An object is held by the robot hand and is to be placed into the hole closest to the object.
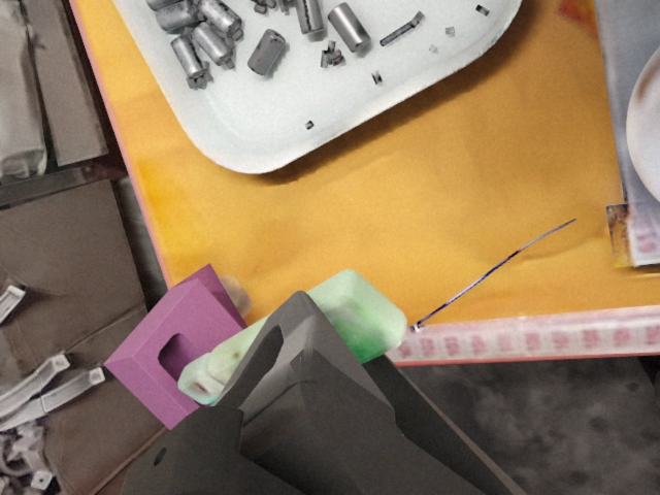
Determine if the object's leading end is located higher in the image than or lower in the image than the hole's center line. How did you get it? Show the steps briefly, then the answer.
Leading end at (206, 395), hole at (193, 372)
Gap along the axis ≈ 6.7 mm
Pushed straight in, it lands at (195, 396)
Its miss has a component of 24.5 px toward the bottom of the picture
Scale that way ≈ 2.79 px/mm
Offset = 24.5 / 2.79 = 8.8 mm
Final answer: lower
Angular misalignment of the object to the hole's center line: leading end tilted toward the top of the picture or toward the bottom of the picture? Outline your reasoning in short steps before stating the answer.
Leading end at (206, 395)
50 mm back along its center line: (298, 346)
If it were straight, that would be at (302, 378)
The difference has a component of 33.1 px toward the top of the picture
At about 3.33 px/mm, that's 33.1 / 3.33 = 9.9 mm
Its tail end leans asin(9.9 / 50) = 11° that way, so its leading end points toward the bottom of the picture
Final answer: down
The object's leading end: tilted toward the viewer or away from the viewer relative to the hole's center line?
toward
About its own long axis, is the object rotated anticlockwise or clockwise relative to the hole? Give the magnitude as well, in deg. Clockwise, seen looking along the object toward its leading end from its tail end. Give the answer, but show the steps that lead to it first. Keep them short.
Across its leading end, its midline runs from (178, 376) to (232, 412)
Matched to the hole, that would run from (180, 372) to (230, 417)
So it's rolled about 9° anticlockwise
Final answer: 9° anticlockwise
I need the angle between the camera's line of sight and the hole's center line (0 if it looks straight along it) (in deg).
35
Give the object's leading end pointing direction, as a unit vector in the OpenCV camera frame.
[-0.69, 0.44, 0.58]
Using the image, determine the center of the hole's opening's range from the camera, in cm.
23.4 cm
